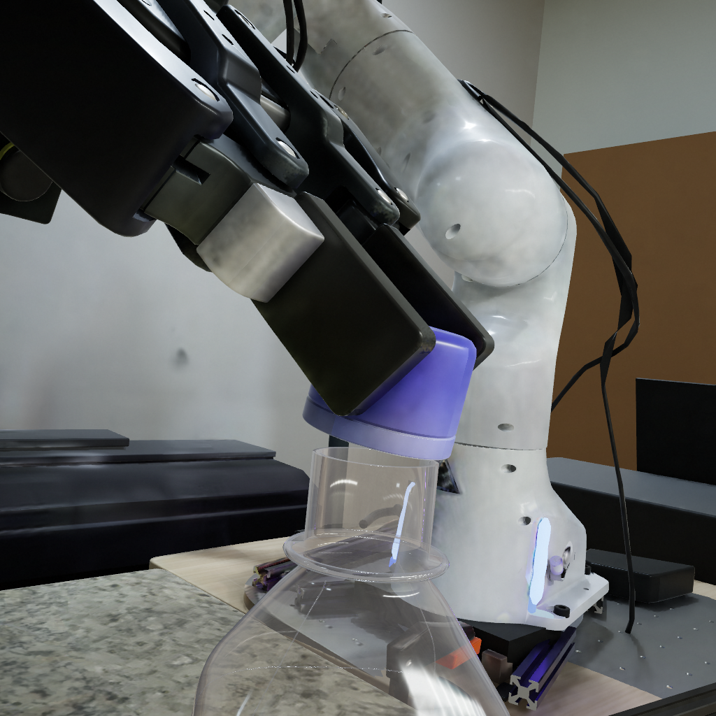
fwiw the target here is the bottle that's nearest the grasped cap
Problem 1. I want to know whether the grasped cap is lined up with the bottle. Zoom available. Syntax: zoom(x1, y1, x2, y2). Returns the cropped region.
zoom(260, 320, 510, 570)
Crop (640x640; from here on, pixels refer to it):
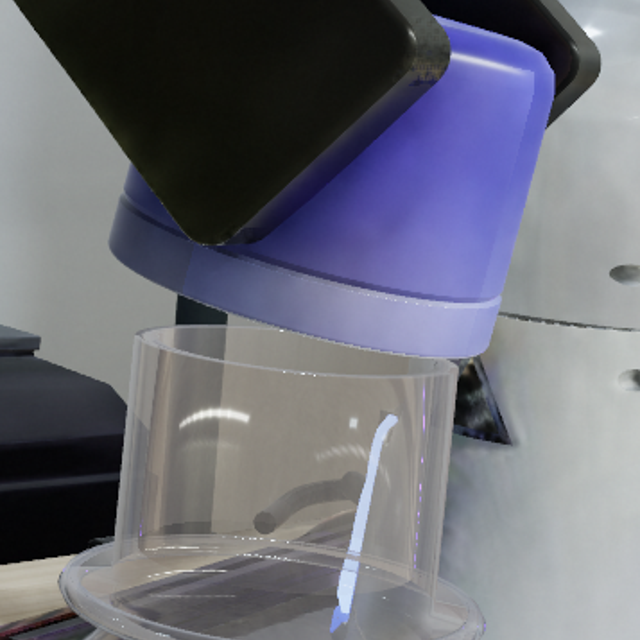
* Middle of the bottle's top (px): (296,350)
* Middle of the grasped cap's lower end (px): (297,293)
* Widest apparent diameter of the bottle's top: 327 px
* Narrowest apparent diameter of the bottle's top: 44 px
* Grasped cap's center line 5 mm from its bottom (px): (313,232)
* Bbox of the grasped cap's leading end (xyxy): [107, 234, 487, 360]
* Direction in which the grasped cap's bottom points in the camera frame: [-0.26, 0.96, 0.09]
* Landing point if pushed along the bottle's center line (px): (291,348)
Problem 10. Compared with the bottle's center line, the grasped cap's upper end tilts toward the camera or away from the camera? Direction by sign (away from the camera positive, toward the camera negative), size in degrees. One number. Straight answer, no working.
-5
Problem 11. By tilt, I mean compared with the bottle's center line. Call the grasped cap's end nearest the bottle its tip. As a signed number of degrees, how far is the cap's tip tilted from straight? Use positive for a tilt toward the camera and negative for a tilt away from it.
-5°
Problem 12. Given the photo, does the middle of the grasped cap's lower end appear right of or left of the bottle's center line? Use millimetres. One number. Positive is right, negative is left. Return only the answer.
0
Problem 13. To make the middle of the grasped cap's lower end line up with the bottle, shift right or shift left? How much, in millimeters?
0 mm
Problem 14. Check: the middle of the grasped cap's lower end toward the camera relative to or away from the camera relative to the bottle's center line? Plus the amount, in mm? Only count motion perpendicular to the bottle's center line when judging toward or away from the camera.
Away, 1 mm
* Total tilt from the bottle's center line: 10°
